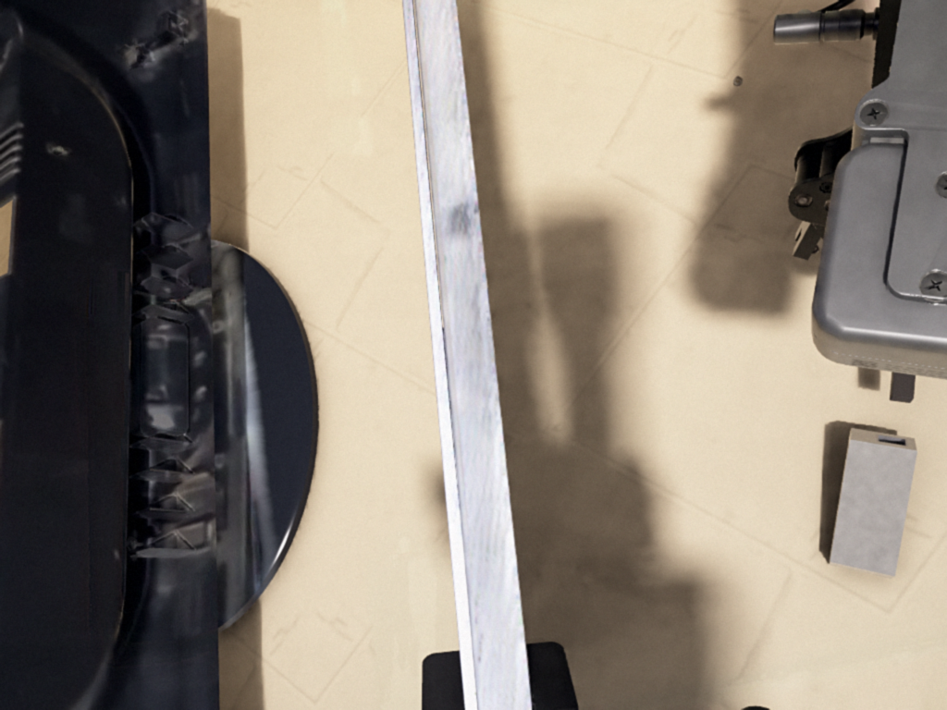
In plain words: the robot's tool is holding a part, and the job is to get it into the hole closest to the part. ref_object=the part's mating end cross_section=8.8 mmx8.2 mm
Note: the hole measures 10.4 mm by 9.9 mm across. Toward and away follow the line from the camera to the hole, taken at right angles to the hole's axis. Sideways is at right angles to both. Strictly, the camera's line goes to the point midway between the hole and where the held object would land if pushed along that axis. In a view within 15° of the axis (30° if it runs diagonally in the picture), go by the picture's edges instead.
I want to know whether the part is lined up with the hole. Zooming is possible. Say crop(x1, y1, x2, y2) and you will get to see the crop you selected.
crop(827, 340, 947, 460)
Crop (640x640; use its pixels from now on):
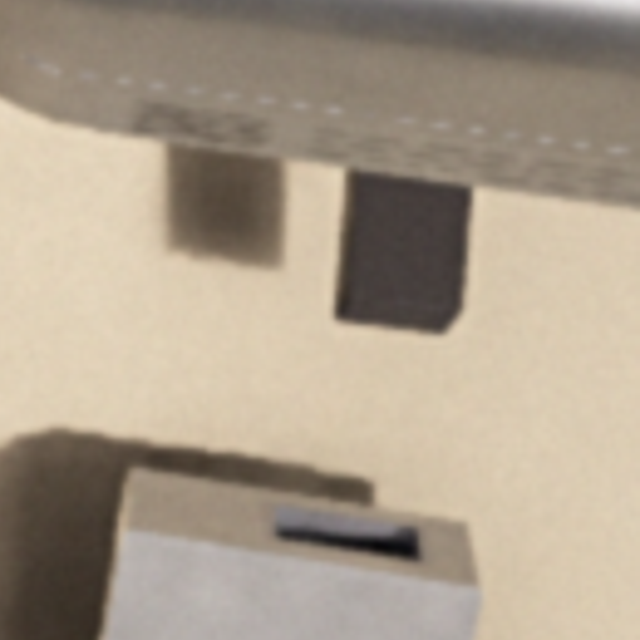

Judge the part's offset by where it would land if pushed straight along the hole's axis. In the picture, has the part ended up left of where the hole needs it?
No

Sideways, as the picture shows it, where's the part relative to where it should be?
Too far right

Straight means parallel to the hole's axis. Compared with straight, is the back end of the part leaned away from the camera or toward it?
Away from the camera

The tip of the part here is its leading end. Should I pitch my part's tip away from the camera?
Yes.

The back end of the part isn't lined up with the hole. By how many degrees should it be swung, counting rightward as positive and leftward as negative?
+4°

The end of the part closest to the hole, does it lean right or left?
It leans right.

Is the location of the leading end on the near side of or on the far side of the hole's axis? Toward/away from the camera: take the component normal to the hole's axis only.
Near side

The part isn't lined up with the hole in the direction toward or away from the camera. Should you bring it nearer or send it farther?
Farther
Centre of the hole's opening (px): x=346, y=532
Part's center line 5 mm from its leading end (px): x=403, y=252
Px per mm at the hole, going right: 14.9
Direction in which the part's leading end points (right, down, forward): [-0.18, 0.97, -0.18]
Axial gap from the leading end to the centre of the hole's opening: 17.8 mm
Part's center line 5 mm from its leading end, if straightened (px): x=408, y=252
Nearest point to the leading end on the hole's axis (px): x=385, y=302
